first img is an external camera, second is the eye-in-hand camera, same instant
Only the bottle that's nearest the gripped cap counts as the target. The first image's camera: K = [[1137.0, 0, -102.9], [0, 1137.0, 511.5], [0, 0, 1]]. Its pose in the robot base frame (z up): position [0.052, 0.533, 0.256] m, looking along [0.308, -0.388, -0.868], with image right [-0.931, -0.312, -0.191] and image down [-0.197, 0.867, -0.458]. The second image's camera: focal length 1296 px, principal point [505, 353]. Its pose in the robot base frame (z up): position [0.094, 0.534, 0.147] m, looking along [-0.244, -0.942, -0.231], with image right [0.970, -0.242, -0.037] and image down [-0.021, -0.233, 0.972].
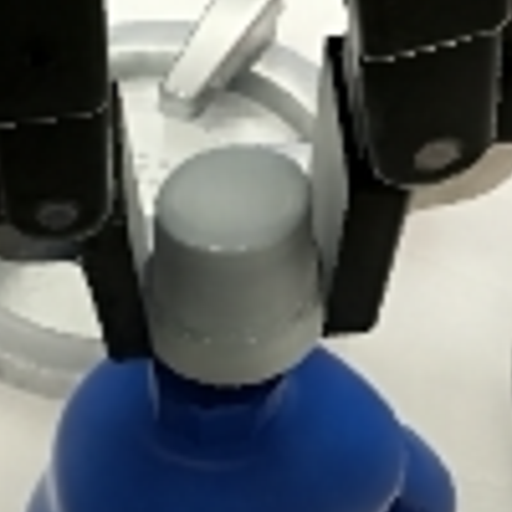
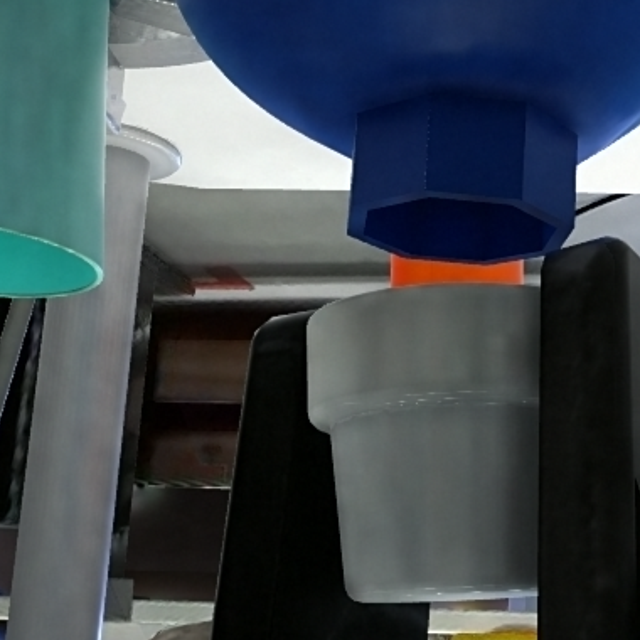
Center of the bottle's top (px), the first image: [216, 361]
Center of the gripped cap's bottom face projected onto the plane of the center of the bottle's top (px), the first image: [229, 343]

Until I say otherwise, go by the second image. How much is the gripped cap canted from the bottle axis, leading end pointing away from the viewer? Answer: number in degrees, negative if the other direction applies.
-1

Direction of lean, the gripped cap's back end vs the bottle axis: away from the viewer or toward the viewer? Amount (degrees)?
1 deg away
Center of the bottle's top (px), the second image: [458, 232]
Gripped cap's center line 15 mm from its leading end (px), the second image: [458, 492]

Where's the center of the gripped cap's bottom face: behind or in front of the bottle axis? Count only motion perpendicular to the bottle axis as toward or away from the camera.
Behind
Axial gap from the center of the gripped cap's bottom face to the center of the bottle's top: 6 mm

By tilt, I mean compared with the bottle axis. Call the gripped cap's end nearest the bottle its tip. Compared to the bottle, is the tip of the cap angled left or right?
Left.

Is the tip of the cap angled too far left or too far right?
Too far left
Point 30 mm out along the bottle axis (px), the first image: [229, 223]
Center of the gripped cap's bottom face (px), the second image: [453, 317]
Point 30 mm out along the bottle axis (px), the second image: [441, 592]
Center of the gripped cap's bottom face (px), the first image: [232, 316]
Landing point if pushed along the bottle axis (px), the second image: [456, 245]
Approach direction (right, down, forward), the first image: [0.19, 0.46, 0.87]
